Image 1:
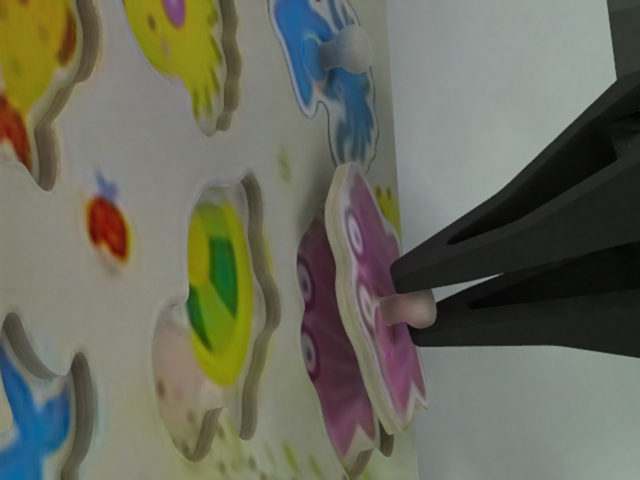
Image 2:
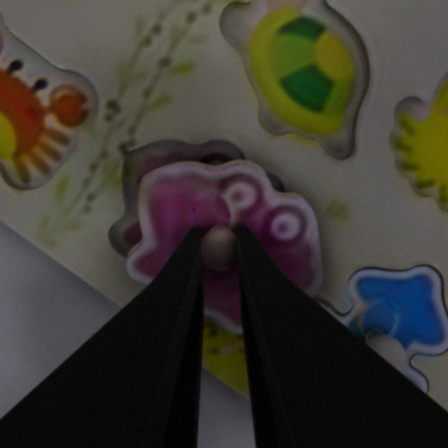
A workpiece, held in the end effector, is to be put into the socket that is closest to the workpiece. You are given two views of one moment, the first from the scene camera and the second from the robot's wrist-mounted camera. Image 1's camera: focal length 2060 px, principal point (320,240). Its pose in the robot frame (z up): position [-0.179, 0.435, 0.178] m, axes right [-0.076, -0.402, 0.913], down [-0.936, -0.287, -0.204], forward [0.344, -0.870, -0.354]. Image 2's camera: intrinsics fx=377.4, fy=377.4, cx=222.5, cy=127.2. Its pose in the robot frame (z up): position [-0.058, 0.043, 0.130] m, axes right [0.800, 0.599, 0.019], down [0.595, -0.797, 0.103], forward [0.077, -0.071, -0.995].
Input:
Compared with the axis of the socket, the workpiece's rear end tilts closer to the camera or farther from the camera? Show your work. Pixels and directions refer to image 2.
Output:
If it were straight, the workpiece would be seen about 23° from end-on
It's seen about 28° from end-on
Its rear end leans 28 - 23 = 5° farther from the camera, so its leading end points closer to the camera
=> farther
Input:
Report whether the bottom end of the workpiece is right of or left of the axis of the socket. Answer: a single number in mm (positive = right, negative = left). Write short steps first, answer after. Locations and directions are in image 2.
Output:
Leading end at (225,240), socket at (204,219)
Gap along the axis ≈ 7.4 mm
Pushed straight in, it lands at (225,231)
Its miss has a component of 20.9 px right
Scale that way ≈ 2.96 px/mm
Offset = 20.9 / 2.96 = 7.1 mm
=> +7.1
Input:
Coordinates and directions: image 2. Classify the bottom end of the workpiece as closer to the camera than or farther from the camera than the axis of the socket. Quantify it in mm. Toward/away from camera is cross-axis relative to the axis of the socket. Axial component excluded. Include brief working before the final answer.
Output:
Image 2: leading end at (225,240), socket at (204,219)
Image 1: leading end at (369,301), socket at (344,341)
Let g be the gap along the axis, d the offset away from image 2's camera, and s the offset to the right in image 2
s ≈ 7.1 mm
In image 2 it looks 6.0 mm out along the axis: 0.34 g + 0.94 d - 0.08 s = 6.0
In image 1 it looks 7.6 mm out along the axis: 0.94 g + 0.34 d - 0.11 s = 7.6
Solving: g = 7.4 mm, d = 4.3 mm
=> 4.3 mm farther
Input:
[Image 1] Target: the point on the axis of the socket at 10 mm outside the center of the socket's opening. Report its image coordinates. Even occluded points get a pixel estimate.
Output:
(383,333)
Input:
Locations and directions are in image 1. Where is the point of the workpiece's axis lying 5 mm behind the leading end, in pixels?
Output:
(389,296)
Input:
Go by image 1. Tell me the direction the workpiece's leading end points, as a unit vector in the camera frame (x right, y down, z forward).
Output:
[-0.93, 0.25, 0.27]
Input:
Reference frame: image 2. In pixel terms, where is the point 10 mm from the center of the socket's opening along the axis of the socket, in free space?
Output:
(203,230)
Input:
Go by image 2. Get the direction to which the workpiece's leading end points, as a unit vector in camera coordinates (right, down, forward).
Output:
[-0.04, -0.19, 0.98]
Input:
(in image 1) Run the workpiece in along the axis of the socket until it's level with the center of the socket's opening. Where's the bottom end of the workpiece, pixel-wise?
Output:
(340,307)
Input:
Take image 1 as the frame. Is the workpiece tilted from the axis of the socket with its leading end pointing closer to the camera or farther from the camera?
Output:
closer
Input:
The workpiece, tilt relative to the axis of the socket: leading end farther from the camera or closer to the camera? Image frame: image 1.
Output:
closer
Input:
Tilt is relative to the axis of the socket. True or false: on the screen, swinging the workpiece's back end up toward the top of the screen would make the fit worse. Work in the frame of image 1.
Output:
True
